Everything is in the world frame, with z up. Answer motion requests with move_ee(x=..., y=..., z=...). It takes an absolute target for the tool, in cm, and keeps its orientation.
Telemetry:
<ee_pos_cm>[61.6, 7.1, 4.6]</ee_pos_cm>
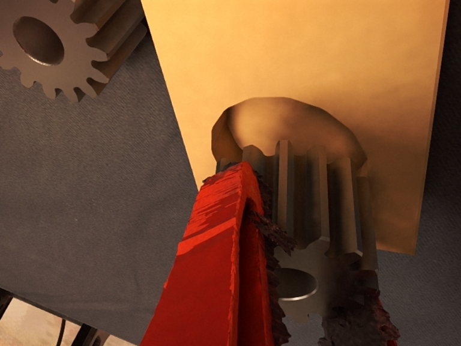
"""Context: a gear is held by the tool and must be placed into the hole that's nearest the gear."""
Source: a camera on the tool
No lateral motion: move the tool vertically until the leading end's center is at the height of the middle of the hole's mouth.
move_ee(x=61.6, y=7.1, z=3.5)

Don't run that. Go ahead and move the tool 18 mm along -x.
move_ee(x=59.8, y=7.1, z=4.6)
